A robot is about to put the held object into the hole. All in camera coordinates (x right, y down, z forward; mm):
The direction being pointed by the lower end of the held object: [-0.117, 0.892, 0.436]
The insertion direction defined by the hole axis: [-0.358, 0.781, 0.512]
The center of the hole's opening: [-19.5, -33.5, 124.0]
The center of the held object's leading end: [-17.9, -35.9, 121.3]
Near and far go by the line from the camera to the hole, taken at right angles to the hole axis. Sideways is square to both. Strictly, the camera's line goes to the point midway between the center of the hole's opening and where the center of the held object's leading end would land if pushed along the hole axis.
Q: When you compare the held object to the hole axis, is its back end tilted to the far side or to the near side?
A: Far side

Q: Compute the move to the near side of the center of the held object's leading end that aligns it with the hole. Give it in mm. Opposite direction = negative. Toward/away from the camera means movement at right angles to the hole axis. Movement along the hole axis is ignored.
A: -1

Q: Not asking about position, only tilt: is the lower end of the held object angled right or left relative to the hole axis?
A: Right
